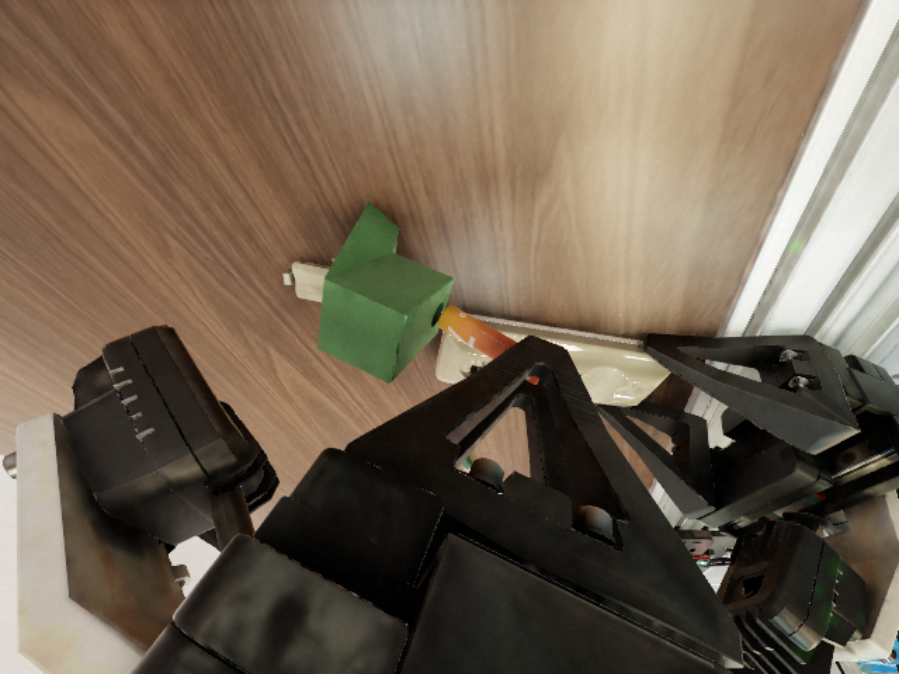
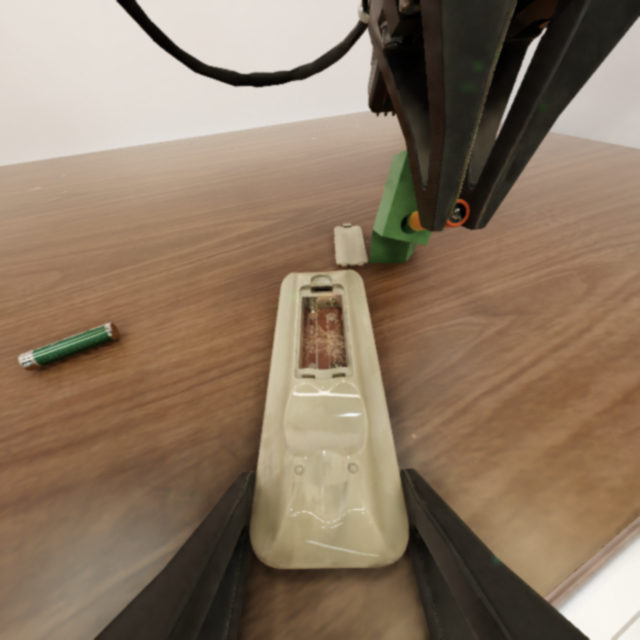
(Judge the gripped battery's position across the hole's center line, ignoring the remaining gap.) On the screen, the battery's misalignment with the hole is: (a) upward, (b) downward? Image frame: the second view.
(a) upward
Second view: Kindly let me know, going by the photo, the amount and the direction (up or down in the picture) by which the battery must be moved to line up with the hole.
Down, 2.8 mm
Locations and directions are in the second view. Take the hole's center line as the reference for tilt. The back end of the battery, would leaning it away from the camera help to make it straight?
Yes
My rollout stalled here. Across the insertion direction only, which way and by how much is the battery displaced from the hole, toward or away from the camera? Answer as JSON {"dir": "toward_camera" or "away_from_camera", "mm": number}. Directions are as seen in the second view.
{"dir": "away_from_camera", "mm": 1.8}
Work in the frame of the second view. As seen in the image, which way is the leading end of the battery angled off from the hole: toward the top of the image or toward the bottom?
bottom
